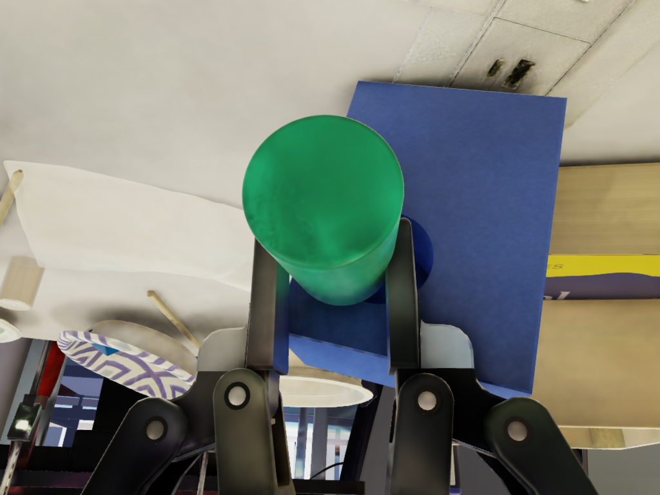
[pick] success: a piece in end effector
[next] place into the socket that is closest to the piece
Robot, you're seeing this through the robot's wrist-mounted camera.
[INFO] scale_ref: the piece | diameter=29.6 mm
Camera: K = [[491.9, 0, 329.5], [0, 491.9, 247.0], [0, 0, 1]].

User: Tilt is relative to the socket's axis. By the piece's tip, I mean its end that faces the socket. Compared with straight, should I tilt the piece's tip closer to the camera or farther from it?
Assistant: Closer to the camera.
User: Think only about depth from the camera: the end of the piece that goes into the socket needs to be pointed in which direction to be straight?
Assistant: Toward the camera
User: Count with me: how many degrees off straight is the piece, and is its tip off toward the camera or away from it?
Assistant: 14 degrees, away from the camera.
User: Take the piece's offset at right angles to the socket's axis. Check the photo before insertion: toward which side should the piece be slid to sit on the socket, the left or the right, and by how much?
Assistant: The right, 11.5 mm
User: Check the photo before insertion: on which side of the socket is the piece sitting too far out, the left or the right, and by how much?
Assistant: The left, 11.5 mm
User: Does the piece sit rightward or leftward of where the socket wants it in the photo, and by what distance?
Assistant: Leftward, 11.5 mm
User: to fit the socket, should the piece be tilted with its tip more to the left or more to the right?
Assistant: right
